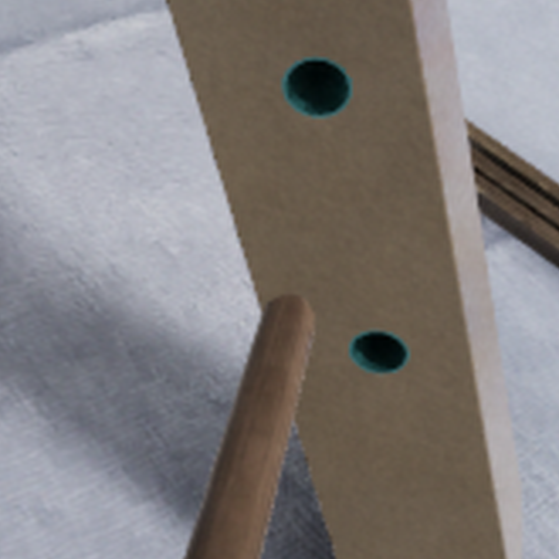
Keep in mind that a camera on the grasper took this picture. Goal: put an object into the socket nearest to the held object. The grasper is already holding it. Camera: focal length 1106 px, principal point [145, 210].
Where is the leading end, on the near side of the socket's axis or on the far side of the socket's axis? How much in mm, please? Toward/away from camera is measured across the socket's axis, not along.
1.4 mm to the near side
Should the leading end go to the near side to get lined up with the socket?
No
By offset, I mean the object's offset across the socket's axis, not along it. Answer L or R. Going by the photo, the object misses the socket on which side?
R
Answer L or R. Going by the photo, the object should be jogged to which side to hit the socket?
L
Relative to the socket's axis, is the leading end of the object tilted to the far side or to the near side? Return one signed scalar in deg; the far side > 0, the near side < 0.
3
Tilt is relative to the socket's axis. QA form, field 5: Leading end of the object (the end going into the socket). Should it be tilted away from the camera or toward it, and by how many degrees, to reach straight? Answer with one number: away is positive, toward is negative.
-3°
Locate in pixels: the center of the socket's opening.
[316, 87]
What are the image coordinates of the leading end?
[291, 308]
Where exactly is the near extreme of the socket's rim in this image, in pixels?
[323, 60]
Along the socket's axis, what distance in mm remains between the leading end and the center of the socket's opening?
37.4 mm
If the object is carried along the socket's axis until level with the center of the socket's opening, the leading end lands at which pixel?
[342, 82]
